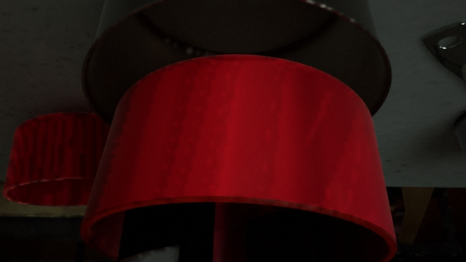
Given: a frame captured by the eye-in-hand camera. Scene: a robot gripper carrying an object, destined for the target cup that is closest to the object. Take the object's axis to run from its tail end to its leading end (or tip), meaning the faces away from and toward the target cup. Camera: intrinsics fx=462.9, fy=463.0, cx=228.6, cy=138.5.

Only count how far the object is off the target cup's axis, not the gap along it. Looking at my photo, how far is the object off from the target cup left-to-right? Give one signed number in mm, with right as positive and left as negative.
+1.0 mm
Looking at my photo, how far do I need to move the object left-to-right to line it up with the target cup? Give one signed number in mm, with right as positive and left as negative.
-1.0 mm
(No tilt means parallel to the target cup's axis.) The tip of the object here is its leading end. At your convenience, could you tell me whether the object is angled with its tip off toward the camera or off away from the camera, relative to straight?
Away
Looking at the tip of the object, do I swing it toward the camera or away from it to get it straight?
Toward
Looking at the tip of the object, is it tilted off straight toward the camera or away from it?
Away
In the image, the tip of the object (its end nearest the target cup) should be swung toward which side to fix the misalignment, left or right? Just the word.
left
